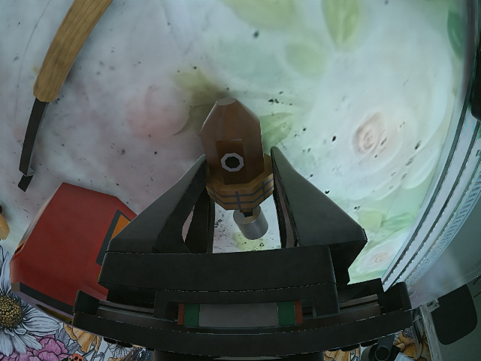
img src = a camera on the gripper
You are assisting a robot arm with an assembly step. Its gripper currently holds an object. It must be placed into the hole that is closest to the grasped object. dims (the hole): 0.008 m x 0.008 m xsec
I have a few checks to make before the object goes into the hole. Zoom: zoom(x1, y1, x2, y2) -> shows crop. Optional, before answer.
zoom(200, 170, 300, 270)
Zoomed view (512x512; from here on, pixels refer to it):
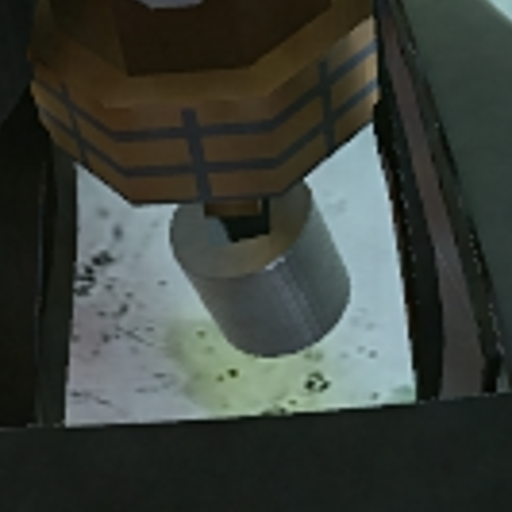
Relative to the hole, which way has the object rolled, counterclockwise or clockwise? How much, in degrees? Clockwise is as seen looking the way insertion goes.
Clockwise, 2°
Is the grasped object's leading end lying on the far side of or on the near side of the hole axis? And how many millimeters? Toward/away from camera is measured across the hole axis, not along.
Far side, 1.9 mm
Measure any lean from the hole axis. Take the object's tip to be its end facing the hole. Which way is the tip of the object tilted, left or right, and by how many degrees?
Left, 12 degrees
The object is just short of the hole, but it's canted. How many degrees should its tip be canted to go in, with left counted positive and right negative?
-12°
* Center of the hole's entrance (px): [238, 216]
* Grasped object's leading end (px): [234, 196]
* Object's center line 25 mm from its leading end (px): [205, 41]
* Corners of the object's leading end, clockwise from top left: [206, 177], [262, 174], [262, 216], [204, 219]
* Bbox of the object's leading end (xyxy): [204, 174, 262, 219]
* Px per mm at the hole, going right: 8.2
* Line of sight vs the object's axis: 43°
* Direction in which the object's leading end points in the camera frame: [0.14, 0.75, 0.64]
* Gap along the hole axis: 1.5 mm
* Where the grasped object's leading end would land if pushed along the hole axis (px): [238, 204]
